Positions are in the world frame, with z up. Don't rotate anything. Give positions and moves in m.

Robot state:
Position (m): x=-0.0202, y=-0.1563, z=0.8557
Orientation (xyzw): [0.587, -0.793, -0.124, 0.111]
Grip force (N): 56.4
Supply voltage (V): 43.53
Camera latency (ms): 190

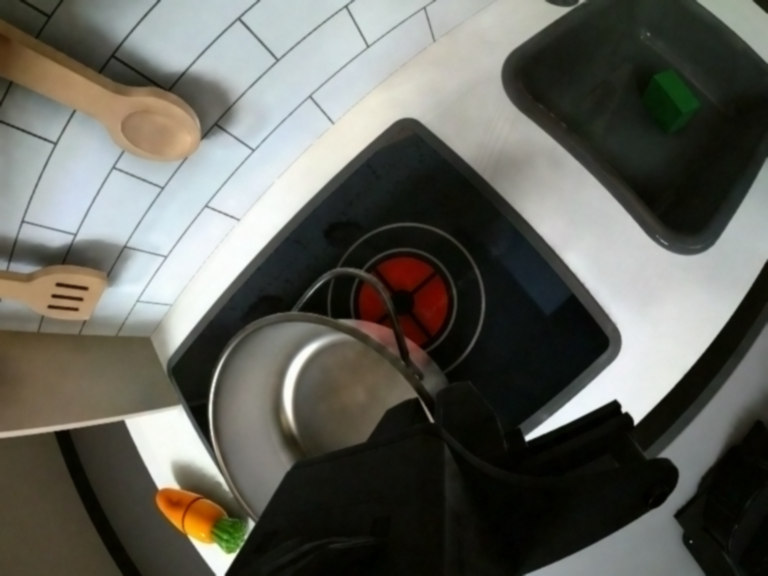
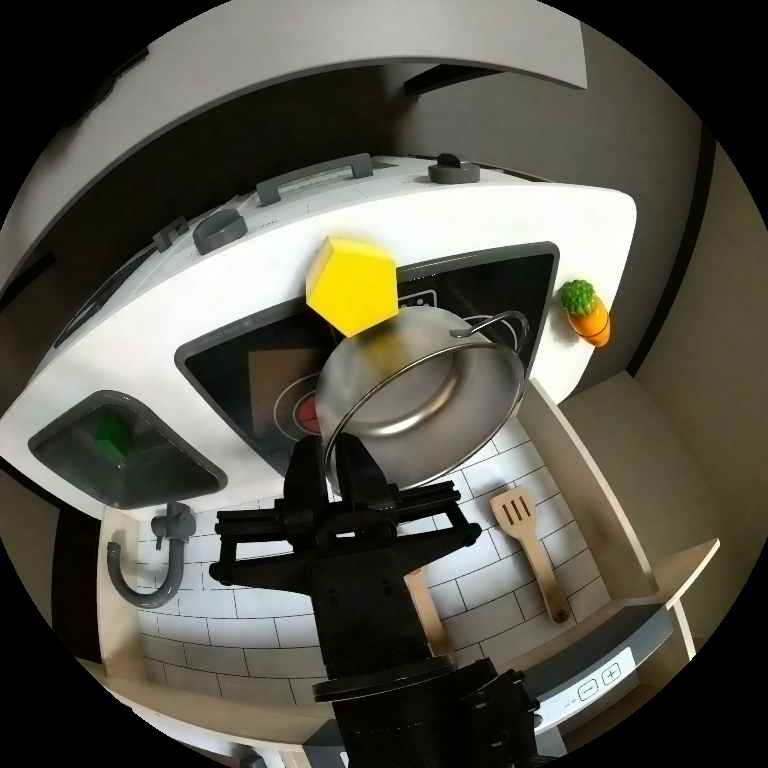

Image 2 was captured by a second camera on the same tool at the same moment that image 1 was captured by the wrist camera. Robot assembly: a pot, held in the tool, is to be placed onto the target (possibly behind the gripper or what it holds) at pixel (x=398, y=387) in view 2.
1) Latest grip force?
56.4 N

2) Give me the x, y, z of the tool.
x=-0.0202, y=-0.1563, z=0.8557

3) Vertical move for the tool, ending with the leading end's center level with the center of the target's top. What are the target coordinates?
x=-0.0202, y=-0.1563, z=0.8374
